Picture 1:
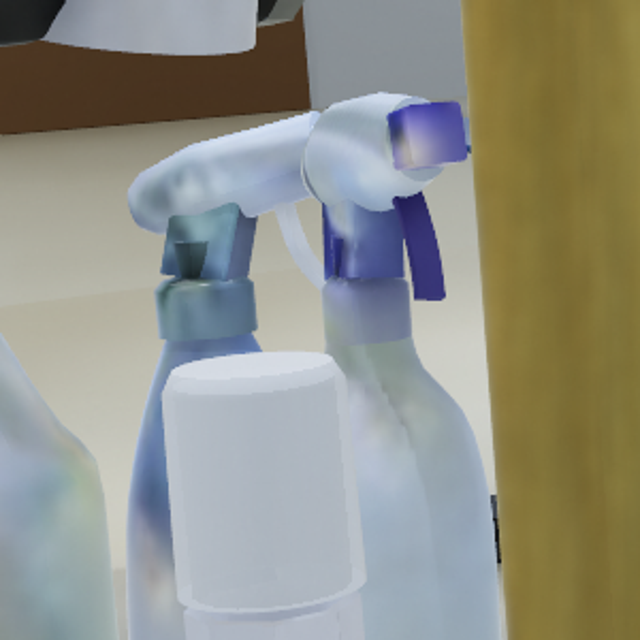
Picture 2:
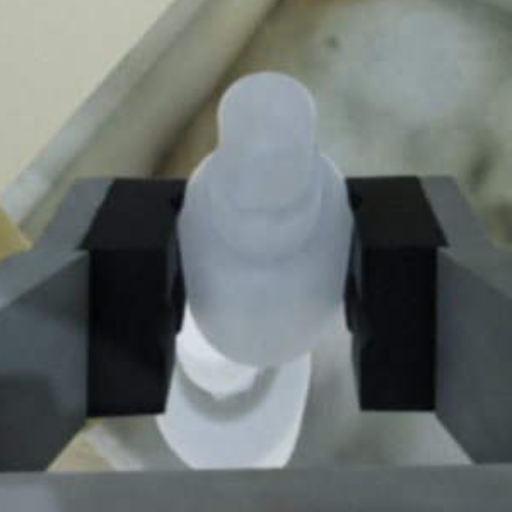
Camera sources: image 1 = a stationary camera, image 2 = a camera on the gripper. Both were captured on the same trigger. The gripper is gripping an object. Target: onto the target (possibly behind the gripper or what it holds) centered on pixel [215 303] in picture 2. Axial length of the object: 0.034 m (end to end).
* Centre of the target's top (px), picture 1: [252, 364]
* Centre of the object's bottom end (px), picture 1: [131, 34]
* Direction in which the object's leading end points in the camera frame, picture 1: [-0.11, 0.96, 0.27]
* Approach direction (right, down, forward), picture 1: [0.06, 0.98, 0.17]
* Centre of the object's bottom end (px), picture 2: [265, 268]
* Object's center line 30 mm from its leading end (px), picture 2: [266, 129]
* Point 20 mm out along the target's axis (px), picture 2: [206, 270]
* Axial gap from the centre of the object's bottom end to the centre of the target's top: 31.8 mm
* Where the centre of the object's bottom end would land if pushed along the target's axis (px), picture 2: [268, 322]
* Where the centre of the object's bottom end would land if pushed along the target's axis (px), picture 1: [165, 381]
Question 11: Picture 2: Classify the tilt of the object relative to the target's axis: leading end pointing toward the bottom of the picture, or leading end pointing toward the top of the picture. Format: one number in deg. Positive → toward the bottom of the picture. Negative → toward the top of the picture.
11
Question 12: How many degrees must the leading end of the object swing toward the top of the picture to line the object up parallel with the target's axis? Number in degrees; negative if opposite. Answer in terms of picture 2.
11
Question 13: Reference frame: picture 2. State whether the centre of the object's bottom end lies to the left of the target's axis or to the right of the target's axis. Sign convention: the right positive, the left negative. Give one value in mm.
9.3
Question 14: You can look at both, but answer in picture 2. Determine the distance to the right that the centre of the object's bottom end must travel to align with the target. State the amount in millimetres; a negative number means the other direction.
-9.3
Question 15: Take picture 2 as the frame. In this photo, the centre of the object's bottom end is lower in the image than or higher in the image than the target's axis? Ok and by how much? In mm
Lower, 2.7 mm
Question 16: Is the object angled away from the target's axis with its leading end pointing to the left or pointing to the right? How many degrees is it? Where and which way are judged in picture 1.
Left, 8°
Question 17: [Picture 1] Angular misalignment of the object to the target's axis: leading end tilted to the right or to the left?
Left
